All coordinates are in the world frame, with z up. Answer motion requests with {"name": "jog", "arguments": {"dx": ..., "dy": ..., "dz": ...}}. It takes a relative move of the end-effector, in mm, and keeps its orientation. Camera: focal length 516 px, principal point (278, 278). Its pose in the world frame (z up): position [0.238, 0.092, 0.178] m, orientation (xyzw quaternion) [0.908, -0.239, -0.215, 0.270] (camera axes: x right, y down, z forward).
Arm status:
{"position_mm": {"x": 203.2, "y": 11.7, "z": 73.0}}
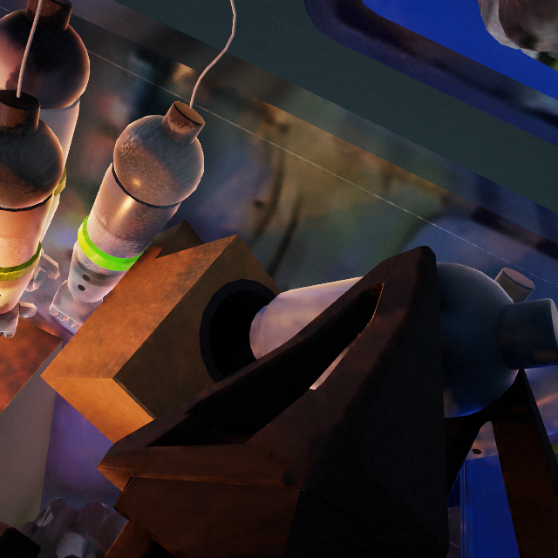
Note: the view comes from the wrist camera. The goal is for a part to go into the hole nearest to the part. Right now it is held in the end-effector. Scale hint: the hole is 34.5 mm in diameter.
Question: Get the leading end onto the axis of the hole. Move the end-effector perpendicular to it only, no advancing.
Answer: {"name": "jog", "arguments": {"dx": 0.1, "dy": -0.2, "dz": -0.3}}
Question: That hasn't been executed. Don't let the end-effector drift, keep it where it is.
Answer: {"name": "jog", "arguments": {"dx": 0.0, "dy": 0.0, "dz": 0.0}}
